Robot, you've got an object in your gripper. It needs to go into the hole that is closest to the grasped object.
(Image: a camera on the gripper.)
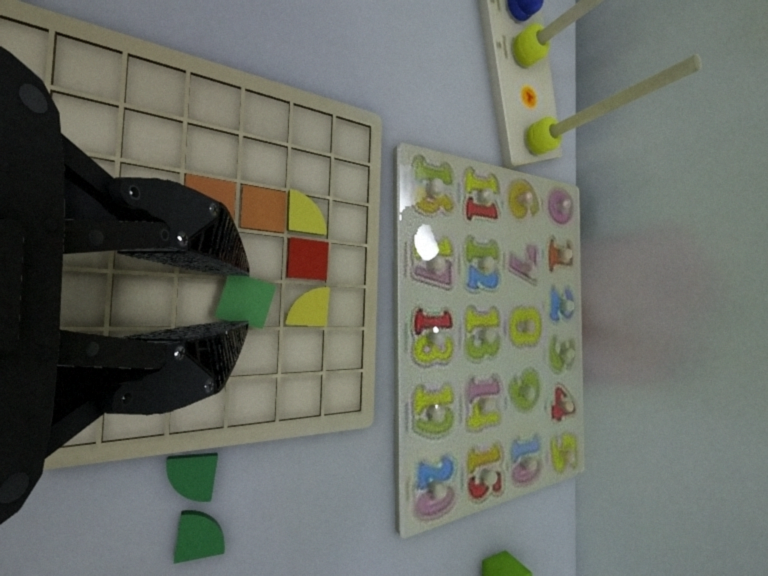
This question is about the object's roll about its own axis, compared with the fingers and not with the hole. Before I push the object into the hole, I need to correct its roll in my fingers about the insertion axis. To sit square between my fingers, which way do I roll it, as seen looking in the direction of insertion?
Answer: Counterclockwise
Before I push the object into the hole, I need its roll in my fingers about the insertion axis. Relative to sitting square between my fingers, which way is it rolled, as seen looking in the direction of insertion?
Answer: Clockwise
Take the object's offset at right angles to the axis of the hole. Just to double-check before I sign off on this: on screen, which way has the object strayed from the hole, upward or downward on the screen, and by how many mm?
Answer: Upward, 2.5 mm
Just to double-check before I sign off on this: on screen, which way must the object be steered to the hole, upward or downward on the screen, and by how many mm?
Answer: Downward, 2.5 mm
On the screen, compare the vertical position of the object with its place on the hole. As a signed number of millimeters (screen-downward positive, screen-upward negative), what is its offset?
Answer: -2.5 mm
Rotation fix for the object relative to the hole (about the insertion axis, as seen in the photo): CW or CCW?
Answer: CCW
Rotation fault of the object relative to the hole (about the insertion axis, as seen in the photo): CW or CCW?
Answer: CW
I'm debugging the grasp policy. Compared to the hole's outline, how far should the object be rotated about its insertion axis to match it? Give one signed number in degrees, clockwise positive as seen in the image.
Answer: -15°
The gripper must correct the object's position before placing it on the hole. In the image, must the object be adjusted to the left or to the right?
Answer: To the right
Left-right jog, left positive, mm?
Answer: -8.8 mm
